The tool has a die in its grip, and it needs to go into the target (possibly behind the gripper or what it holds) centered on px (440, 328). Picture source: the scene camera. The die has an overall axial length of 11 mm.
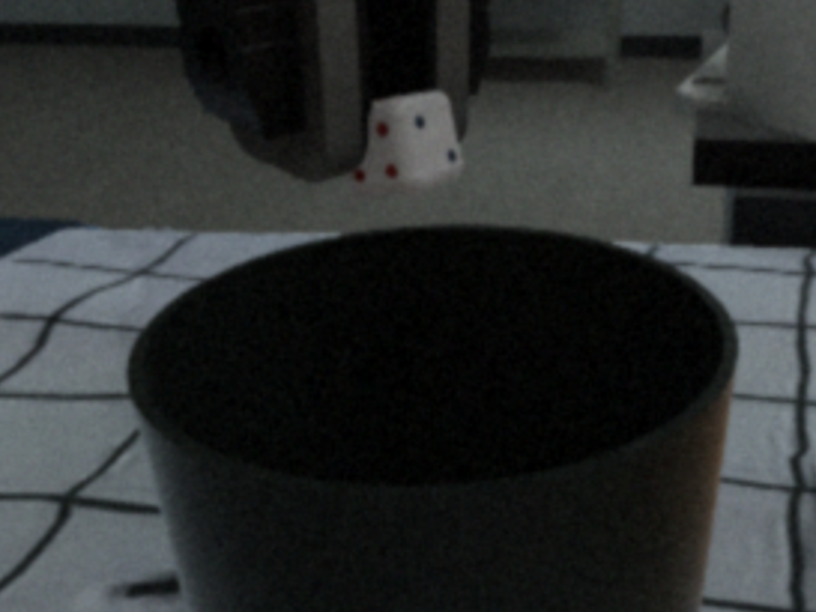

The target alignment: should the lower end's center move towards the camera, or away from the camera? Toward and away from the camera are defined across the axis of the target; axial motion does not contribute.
Towards
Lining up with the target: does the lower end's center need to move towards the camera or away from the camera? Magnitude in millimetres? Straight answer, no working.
Towards, 3.2 mm
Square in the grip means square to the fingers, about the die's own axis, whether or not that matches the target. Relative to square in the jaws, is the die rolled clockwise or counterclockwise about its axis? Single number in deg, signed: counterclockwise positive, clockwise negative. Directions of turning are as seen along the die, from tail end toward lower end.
17
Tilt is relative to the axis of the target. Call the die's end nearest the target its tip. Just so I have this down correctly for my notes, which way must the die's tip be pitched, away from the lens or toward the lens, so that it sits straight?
Away
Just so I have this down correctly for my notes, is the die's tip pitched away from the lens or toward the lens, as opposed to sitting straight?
Toward
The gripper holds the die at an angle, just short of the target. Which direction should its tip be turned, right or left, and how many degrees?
Left, 9 degrees
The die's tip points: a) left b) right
b
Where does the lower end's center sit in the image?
x=409, y=190
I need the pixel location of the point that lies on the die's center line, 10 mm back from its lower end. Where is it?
x=391, y=109
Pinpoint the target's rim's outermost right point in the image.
x=715, y=313
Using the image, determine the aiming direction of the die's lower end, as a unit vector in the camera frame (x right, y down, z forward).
[0.18, 0.96, 0.24]
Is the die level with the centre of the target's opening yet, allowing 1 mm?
No
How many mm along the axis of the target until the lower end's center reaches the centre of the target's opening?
17.6 mm
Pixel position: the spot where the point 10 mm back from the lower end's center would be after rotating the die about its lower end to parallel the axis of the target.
x=404, y=110
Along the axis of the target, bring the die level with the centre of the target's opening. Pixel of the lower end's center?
x=416, y=318
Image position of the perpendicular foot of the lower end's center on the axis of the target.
x=434, y=197
